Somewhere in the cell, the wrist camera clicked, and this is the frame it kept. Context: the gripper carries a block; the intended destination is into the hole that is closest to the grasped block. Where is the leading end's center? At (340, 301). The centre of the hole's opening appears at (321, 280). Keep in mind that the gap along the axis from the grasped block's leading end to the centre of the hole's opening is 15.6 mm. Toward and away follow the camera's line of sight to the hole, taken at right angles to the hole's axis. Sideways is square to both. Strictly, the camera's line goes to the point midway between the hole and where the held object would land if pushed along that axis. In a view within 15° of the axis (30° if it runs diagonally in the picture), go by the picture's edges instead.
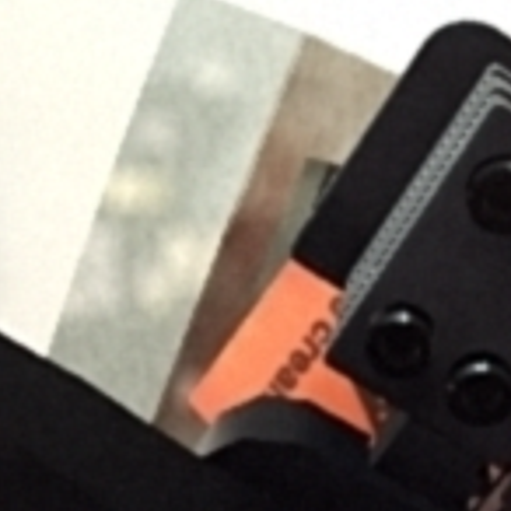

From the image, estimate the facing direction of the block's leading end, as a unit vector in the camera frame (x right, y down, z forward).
[-0.67, -0.54, 0.51]
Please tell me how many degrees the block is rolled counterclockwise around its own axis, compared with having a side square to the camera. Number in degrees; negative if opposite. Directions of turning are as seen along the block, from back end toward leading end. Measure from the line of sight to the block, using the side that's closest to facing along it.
15
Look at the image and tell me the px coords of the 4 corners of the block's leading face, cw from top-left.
(357, 166), (469, 216), (328, 402), (186, 400)
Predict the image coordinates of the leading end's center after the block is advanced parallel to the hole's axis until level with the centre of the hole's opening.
(274, 266)
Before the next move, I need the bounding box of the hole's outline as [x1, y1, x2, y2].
[212, 156, 413, 396]
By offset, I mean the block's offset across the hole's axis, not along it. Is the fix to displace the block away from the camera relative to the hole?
Yes
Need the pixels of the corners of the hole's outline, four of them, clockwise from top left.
(306, 156), (413, 180), (333, 375), (212, 396)
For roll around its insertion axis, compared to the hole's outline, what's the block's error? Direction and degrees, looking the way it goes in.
Clockwise 5°
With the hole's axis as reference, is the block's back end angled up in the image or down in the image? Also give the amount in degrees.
down, 14 deg
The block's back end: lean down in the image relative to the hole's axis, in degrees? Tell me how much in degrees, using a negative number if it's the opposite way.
14
